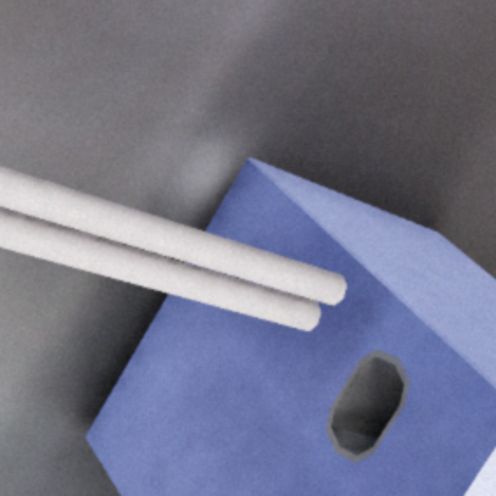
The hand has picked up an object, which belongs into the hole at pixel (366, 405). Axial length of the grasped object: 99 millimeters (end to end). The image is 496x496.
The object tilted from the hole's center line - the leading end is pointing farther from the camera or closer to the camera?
Farther
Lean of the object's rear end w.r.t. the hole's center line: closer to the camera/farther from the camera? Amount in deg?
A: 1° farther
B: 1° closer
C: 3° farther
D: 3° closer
D
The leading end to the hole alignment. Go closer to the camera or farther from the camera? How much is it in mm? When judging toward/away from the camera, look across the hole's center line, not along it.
Closer, 1.8 mm
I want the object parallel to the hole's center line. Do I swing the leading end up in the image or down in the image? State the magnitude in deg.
Down, 1°
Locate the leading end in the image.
[325, 303]
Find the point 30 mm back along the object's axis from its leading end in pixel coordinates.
[75, 229]
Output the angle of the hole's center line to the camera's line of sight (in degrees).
44°
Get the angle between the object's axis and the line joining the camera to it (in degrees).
44°
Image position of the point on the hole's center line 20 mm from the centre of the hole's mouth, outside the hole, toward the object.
[209, 361]
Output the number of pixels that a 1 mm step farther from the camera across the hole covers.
7.7
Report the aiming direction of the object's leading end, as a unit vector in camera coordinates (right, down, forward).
[0.77, 0.28, 0.58]
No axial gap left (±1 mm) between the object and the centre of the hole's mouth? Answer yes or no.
No
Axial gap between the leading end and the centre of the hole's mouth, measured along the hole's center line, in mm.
7.0 mm
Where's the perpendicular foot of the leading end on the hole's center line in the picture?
[314, 391]
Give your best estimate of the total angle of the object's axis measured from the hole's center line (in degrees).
3°
